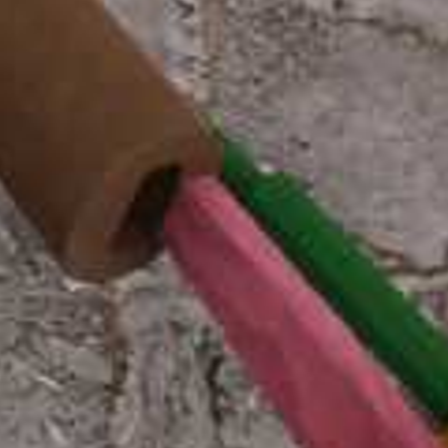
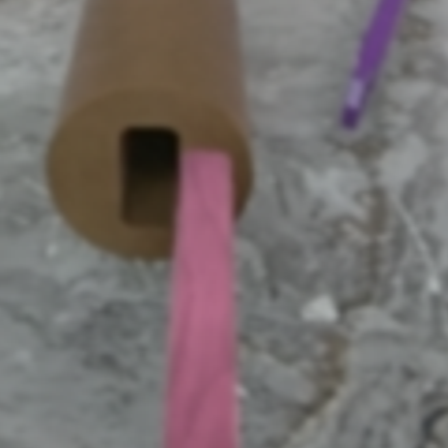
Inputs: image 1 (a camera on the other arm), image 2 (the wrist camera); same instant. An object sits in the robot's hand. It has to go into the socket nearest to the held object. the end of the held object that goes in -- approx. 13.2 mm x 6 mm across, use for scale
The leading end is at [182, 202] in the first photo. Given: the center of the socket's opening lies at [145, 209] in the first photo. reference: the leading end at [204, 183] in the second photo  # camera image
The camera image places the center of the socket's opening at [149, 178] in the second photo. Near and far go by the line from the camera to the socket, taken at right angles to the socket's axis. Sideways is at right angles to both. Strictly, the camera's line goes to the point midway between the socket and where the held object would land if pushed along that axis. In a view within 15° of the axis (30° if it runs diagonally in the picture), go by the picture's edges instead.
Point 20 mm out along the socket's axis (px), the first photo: [223, 311]
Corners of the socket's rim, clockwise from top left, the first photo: [146, 170], [186, 160], [143, 246], [104, 256]
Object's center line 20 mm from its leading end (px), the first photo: [259, 302]
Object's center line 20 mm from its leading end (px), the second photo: [201, 282]
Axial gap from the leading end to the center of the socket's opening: 0.3 mm
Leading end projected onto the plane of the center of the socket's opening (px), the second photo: [204, 181]
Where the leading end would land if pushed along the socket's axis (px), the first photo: [181, 201]
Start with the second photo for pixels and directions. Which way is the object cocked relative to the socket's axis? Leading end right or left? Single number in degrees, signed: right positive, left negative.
1.5
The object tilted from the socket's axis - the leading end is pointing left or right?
Right
